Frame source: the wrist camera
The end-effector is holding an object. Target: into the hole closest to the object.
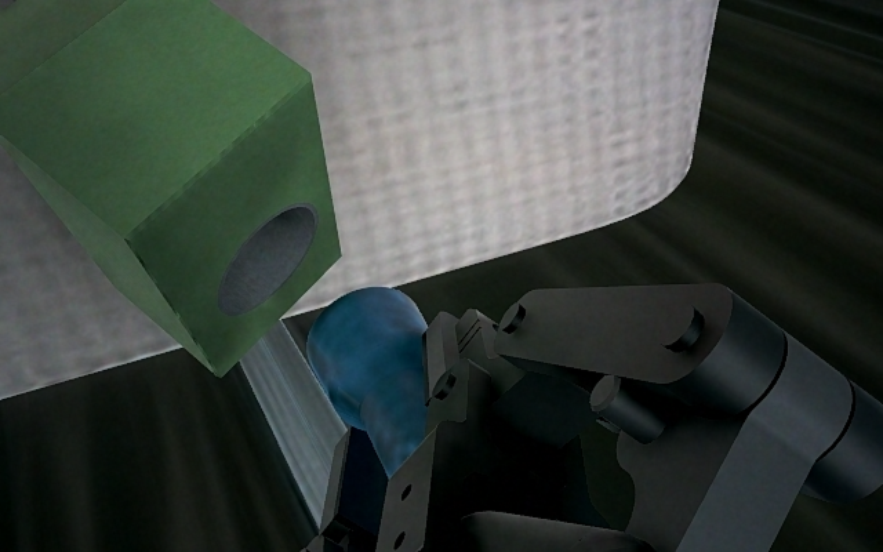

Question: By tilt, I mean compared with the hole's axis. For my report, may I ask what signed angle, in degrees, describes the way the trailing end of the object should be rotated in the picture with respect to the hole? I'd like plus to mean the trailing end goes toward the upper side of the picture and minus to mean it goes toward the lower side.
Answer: +14°

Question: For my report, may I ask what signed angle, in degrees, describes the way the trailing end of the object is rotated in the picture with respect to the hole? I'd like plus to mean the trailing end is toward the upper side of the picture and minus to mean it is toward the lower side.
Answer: -14°

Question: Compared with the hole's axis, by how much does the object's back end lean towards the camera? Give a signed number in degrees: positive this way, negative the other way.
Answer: 36

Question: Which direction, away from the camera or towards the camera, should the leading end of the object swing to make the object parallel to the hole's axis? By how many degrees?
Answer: 36 degrees towards

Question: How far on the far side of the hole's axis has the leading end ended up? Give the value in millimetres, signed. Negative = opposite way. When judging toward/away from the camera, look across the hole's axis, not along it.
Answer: 0.1

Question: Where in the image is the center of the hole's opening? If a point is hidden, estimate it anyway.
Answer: [270, 260]

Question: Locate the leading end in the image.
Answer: [364, 336]

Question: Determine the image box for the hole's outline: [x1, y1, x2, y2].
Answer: [221, 206, 314, 311]

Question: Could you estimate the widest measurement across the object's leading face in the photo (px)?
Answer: 121

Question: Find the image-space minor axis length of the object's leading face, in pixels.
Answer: 91

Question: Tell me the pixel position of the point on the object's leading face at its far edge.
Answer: [391, 371]

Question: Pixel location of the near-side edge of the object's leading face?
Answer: [335, 299]

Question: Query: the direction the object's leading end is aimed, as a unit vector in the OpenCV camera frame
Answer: [-0.38, -0.52, 0.76]

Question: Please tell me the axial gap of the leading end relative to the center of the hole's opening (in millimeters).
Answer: 31.7

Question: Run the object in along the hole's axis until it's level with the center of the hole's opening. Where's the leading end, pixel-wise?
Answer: [269, 260]
